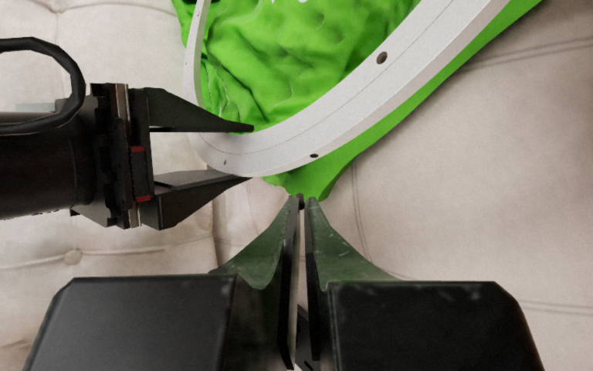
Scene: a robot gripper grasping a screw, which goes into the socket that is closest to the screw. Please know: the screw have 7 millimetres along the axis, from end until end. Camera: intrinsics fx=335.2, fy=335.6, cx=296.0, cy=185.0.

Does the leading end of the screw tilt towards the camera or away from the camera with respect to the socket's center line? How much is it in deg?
Can't tell exactly from this view: somewhere between 1° towards and 31° away. A closer look or another angle would help.
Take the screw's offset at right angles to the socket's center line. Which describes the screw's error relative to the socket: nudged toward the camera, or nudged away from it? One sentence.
It's nudged toward the camera.
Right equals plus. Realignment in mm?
7.6 mm
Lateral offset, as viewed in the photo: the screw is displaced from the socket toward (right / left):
Left
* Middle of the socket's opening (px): (314, 155)
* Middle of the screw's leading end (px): (299, 196)
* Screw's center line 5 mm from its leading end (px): (300, 203)
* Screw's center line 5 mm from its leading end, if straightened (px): (299, 206)
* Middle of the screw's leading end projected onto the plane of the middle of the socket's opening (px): (298, 153)
